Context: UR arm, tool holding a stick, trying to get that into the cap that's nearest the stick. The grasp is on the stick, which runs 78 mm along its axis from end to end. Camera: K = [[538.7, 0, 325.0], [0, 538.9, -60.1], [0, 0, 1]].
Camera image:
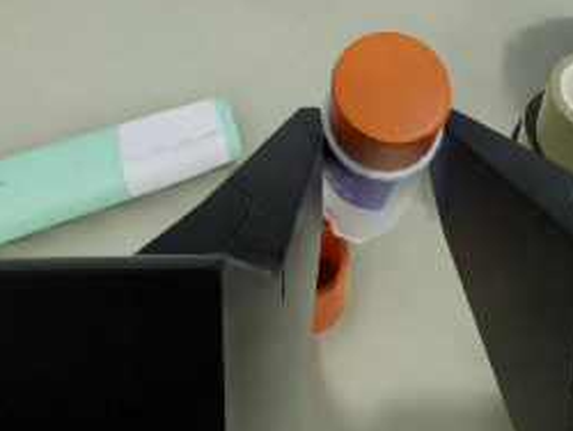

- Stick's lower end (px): (355, 207)
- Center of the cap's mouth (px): (307, 253)
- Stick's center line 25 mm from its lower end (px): (363, 181)
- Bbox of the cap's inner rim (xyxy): [271, 219, 342, 291]
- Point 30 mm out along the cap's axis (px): (303, 180)
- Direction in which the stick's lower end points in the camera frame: [-0.03, 0.63, 0.78]
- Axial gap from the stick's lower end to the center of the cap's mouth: 7.9 mm
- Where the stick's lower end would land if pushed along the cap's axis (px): (355, 225)
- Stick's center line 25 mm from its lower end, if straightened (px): (357, 144)
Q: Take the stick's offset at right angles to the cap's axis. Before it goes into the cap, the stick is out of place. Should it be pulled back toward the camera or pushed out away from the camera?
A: Pulled back
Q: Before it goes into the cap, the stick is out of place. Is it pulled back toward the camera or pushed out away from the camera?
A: Pushed out
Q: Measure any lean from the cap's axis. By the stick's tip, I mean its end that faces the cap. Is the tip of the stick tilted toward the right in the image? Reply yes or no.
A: no
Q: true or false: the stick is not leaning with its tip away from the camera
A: false
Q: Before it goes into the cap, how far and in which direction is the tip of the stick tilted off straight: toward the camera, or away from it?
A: 21° away from the camera
